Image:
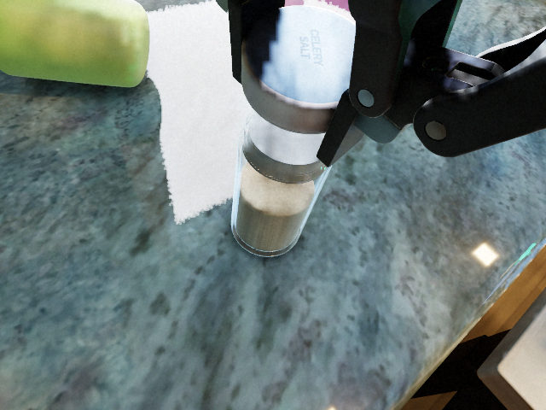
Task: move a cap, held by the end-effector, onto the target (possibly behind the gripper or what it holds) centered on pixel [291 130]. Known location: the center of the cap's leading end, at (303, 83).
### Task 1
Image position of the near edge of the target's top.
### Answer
(282, 164)
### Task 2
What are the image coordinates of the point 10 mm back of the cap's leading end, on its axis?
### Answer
(308, 62)
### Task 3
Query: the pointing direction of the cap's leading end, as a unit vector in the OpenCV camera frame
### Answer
[-0.09, 0.38, 0.92]
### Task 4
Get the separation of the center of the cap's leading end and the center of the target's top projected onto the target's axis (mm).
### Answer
24 mm
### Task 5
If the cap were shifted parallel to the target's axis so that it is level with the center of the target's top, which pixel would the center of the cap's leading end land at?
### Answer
(291, 130)
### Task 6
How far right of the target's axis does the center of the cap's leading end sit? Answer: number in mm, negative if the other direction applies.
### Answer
0
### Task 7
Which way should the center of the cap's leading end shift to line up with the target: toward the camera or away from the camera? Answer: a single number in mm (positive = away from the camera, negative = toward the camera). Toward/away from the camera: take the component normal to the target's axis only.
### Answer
0
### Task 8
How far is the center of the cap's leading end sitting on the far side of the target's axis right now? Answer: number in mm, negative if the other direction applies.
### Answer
0
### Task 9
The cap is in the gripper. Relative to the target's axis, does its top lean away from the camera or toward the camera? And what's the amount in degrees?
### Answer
Toward, 12.2°
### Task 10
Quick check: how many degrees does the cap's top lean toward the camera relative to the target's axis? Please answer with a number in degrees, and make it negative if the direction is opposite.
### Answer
12.2
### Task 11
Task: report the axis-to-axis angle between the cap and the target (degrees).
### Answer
12.2°
